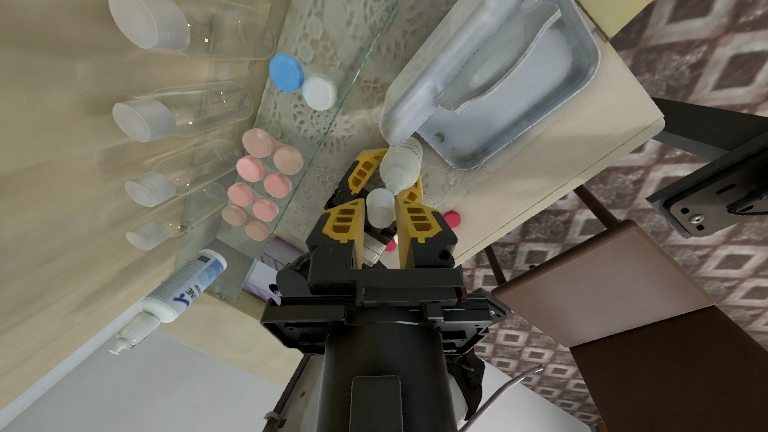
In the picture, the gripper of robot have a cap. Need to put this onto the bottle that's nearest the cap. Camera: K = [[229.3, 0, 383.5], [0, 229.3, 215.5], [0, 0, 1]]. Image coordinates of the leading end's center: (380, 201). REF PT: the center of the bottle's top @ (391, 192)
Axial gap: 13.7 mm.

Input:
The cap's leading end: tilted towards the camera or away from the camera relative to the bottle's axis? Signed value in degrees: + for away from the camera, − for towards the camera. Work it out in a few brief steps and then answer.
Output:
Leading end at (380, 201)
30 mm back along its center line: (381, 217)
If it were straight, that would be at (373, 220)
The difference has a component of 4.9 px towards the camera
At about 1.04 px/mm, that's 4.9 / 1.04 = 4.7 mm
Its tail end leans asin(4.7 / 30) = 9° that way, so its leading end points away from the camera
Final answer: 9
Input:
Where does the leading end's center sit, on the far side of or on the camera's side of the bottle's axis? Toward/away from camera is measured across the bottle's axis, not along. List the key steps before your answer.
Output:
Leading end at (380, 201), bottle at (391, 192)
Gap along the axis ≈ 13.7 mm
Pushed straight on, it lands at (383, 193)
Its miss has a component of 3.8 px away from the camera
Scale that way ≈ 0.94 px/mm
Offset = 3.8 / 0.94 = 4.0 mm
Final answer: Far side
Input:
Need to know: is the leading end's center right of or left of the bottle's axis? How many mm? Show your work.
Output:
Leading end at (380, 201), bottle at (391, 192)
Gap along the axis ≈ 13.7 mm
Pushed straight on, it lands at (383, 193)
Its miss has a component of 7.9 px left
Scale that way ≈ 1.08 px/mm
Offset = 7.9 / 1.08 = 7.3 mm
Final answer: Left, 7.3 mm
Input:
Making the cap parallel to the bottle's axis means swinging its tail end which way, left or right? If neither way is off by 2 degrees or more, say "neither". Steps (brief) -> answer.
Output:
Leading end at (380, 201)
30 mm back along its center line: (381, 217)
If it were straight, that would be at (373, 220)
The difference has a component of 6.6 px right
At about 1.3 px/mm, that's 6.6 / 1.3 = 5.1 mm
Its tail end leans asin(5.1 / 30) = 10° that way, so its leading end points left
Final answer: Left
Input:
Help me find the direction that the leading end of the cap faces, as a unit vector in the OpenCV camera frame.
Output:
[-0.03, -0.48, 0.88]
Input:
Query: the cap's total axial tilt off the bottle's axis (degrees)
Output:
13 degrees
